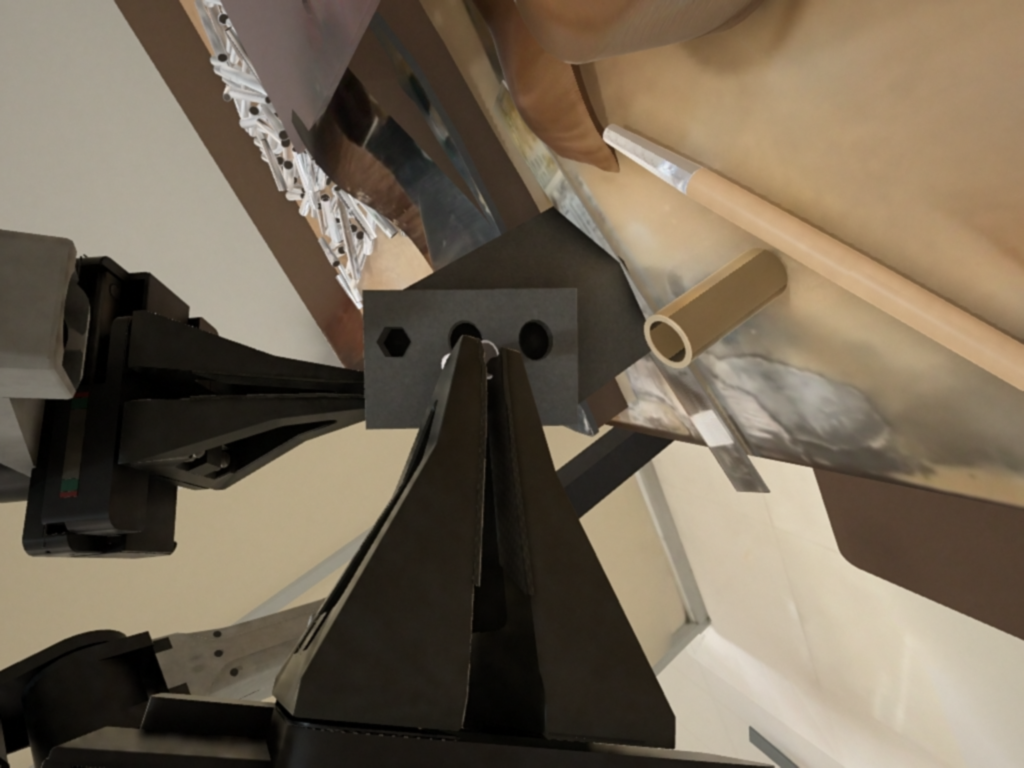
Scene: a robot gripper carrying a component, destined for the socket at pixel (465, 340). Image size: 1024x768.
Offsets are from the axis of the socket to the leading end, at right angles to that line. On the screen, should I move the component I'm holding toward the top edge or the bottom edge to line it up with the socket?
top
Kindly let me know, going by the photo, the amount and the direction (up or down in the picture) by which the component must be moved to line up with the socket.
Up, 7.3 mm
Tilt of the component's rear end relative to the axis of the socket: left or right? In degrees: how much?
right, 15.0°
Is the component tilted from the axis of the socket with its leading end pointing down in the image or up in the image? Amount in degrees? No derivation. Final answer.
down, 2.4°
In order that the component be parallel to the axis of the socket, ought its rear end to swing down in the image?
yes
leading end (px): (449, 365)
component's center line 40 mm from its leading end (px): (485, 359)
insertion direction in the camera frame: [-0.05, -0.04, 1.00]
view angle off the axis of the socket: 2.6°
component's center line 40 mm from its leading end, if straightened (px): (438, 367)
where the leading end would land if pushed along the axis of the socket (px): (451, 365)
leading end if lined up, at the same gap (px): (464, 339)
